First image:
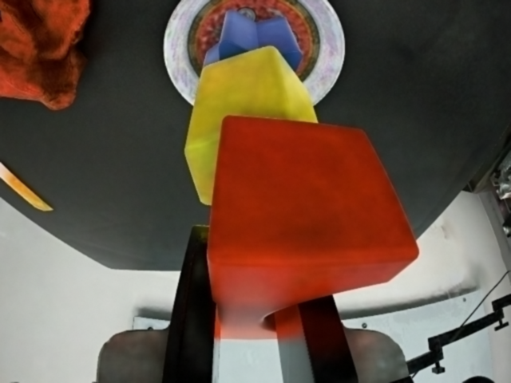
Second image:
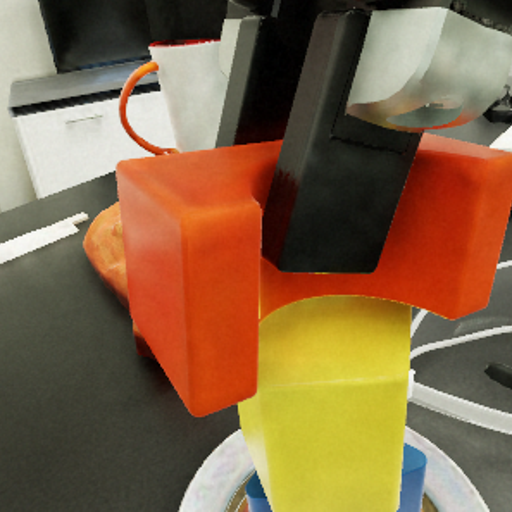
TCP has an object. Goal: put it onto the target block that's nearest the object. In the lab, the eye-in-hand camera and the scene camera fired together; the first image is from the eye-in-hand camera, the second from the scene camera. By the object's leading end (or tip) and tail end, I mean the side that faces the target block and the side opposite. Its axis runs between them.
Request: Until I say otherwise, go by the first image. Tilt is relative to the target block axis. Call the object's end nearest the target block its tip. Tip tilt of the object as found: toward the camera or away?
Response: As found, the tip is tilted 8° away from the camera.
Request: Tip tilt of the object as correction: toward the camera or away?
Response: As correction, the tip should be tilted 8° toward the camera.
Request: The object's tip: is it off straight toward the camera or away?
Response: Away, by 8°.
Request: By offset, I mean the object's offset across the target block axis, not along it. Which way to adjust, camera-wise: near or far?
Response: Near.
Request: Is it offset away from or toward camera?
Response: Away
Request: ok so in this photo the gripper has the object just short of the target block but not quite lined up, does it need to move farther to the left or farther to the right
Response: farther to the left
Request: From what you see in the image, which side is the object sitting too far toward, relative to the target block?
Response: The right
